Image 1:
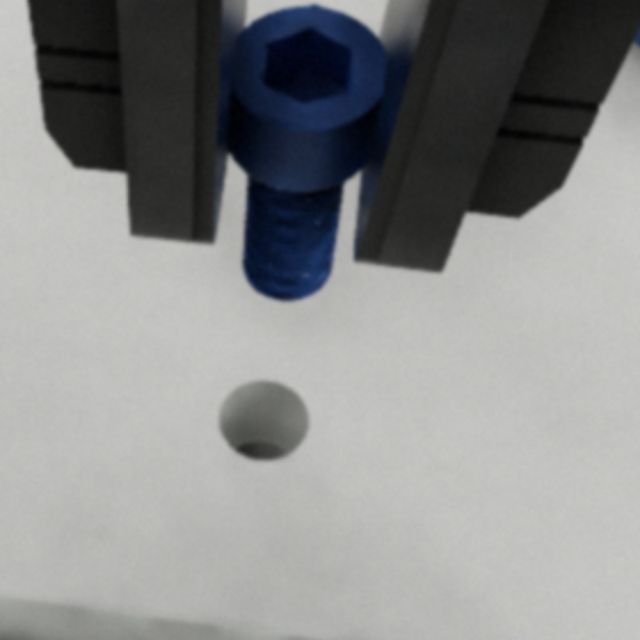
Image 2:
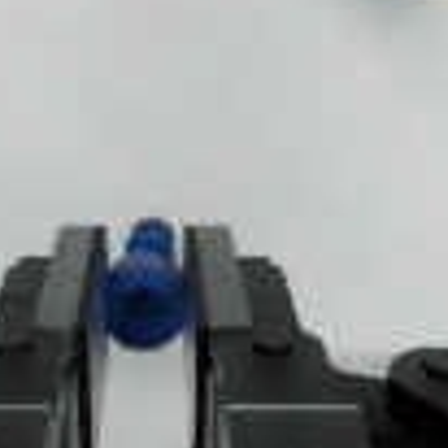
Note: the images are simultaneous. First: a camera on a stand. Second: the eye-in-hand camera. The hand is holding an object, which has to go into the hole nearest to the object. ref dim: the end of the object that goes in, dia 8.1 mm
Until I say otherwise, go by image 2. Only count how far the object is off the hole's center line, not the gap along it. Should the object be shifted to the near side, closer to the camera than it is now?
No

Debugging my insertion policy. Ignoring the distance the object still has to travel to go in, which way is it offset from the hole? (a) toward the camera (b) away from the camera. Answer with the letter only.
a

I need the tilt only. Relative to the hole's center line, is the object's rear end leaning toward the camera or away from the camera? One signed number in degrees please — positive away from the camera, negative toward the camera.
-1
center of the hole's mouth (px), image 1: (263, 419)
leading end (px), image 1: (286, 267)
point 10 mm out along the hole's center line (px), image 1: (266, 372)
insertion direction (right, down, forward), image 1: [0.10, 0.49, 0.87]
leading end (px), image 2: (151, 248)
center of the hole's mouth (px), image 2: (151, 242)
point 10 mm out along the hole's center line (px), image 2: (148, 259)
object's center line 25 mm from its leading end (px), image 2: (144, 302)
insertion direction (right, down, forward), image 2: [0.05, -0.29, 0.95]
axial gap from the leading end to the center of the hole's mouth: 20.2 mm
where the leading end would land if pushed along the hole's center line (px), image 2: (156, 212)
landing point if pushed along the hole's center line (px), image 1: (278, 372)

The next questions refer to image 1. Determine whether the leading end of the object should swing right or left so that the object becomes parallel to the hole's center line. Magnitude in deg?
right, 1 degree

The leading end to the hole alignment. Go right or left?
left
